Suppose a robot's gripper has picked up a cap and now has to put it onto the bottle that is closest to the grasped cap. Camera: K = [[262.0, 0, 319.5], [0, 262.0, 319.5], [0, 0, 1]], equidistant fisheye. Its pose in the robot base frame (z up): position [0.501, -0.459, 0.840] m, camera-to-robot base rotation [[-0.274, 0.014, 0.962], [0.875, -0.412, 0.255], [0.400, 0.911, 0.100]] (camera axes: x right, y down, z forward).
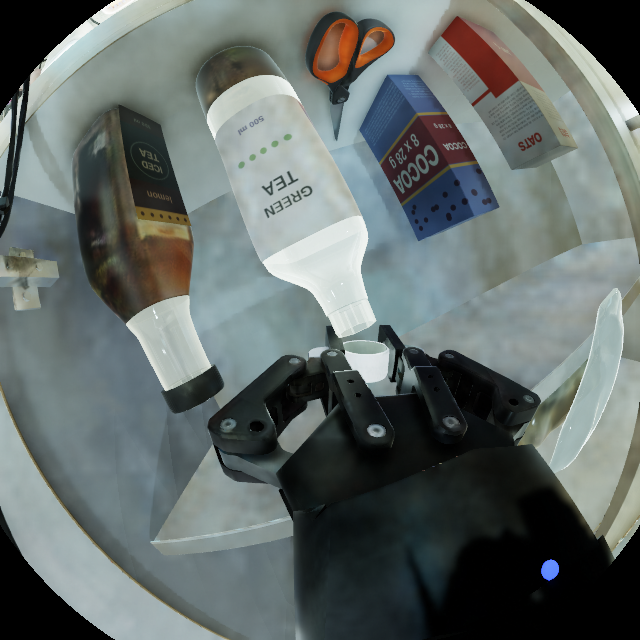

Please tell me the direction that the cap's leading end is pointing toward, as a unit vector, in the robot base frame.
[-0.20, 0.36, -0.91]
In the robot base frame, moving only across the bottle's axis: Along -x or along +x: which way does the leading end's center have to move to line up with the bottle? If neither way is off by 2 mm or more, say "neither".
neither
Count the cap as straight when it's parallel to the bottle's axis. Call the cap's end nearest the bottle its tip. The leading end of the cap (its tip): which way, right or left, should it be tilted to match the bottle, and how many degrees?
Left, 23.9°
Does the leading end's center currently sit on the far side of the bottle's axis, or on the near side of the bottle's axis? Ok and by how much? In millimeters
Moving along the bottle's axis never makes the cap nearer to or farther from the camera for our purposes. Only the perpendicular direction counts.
Hard to tell from this view: probably between 4.0 mm to the near side and 10.0 mm to the far side. A closer look or another angle would help.
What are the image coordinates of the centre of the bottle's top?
[356, 328]
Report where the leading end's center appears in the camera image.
[364, 347]
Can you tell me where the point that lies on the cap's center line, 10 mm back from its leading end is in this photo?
[363, 363]
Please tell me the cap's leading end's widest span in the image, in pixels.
51 px
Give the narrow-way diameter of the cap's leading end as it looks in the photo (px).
15 px
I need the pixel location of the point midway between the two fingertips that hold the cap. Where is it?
[357, 338]
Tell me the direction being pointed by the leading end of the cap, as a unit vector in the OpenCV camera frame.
[0.00, -0.98, -0.19]
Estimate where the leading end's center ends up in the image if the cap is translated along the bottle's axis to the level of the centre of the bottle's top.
[356, 328]
